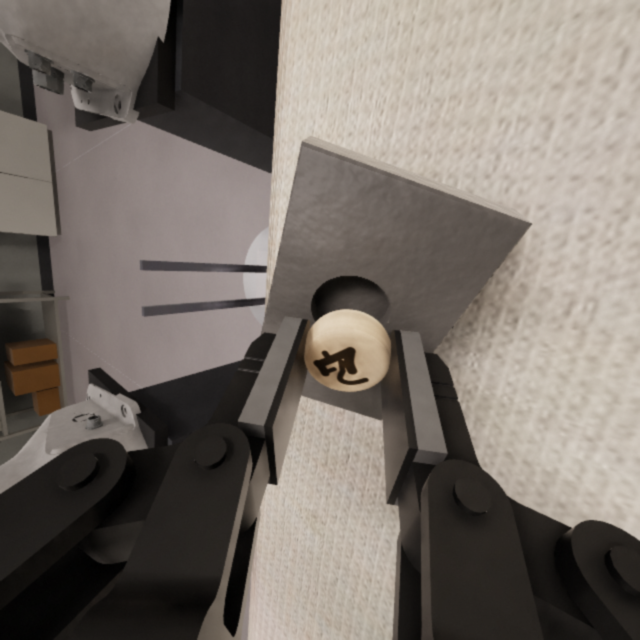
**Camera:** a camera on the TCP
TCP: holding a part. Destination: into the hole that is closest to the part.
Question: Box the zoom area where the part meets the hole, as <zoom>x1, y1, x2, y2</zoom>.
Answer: <zoom>270, 250, 410, 390</zoom>
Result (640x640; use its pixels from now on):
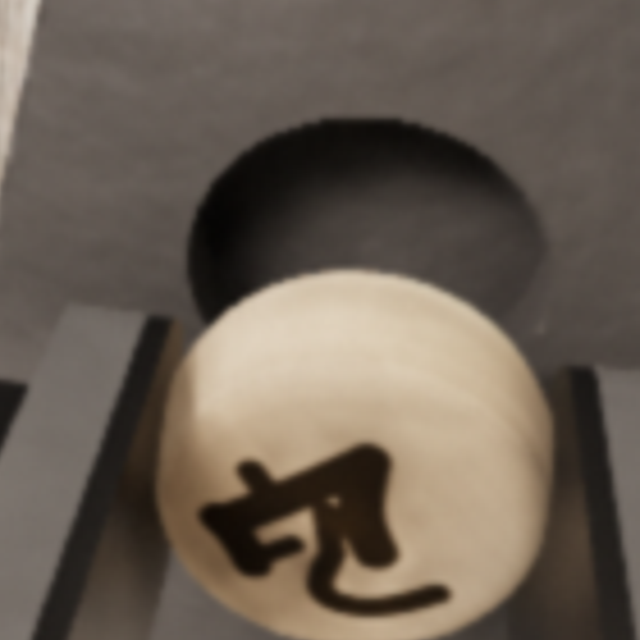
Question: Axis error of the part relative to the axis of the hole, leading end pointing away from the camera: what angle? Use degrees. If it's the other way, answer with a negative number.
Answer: +1
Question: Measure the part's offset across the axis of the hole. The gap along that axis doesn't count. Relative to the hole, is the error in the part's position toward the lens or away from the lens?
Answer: Away from the lens
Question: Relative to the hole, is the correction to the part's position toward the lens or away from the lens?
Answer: Toward the lens
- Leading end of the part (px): (357, 409)
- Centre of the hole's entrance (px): (365, 277)
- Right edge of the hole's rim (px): (547, 300)
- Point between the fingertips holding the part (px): (346, 521)
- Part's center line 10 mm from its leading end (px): (348, 513)
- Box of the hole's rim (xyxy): [187, 118, 550, 414]
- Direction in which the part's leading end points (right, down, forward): [0.13, -0.58, 0.80]
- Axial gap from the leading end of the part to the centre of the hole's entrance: 11.5 mm
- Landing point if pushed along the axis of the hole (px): (370, 307)
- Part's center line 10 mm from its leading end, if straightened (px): (344, 515)
